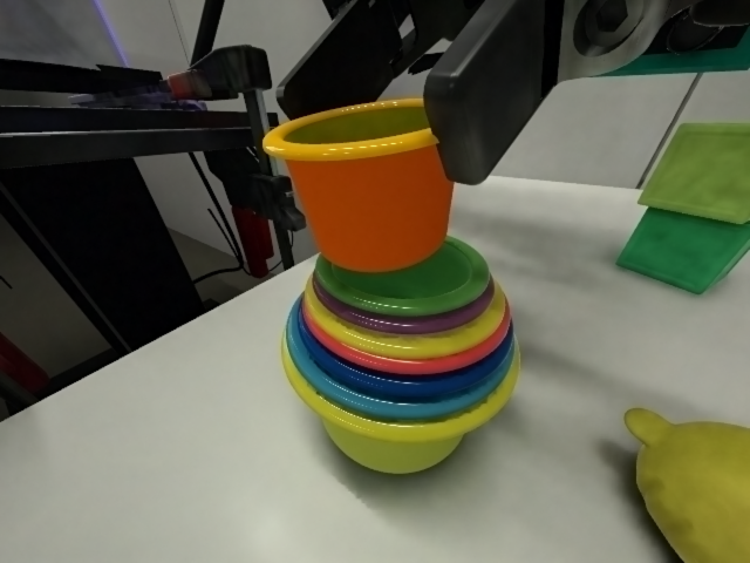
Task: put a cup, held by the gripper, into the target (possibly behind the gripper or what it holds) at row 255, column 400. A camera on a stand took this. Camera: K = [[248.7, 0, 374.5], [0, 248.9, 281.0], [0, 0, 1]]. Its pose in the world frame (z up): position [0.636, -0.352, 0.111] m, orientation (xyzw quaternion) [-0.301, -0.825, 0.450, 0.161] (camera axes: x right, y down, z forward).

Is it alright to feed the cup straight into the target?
Not yet. Swing the cup's tail end 6 degrees right and 10 degrees away from the camera, pivoting on its bottom. Shift the cup 6.5 mm right and 4.7 mm toward the camera. Then guide it straight in.
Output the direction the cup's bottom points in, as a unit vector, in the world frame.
[-0.19, -0.05, -0.98]
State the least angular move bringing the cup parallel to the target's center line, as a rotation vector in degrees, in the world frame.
[3, -11, 0]
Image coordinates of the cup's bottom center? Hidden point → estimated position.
[381, 236]
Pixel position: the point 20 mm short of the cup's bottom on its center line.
[374, 175]
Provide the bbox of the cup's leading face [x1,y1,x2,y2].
[322, 208, 443, 276]
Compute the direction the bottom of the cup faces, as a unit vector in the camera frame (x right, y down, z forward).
[0.11, 0.74, 0.67]
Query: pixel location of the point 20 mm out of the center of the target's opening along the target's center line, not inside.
[404, 192]
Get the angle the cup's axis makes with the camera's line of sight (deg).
58
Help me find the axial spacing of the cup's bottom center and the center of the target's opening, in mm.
4.5
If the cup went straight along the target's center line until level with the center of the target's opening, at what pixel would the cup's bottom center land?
[381, 249]
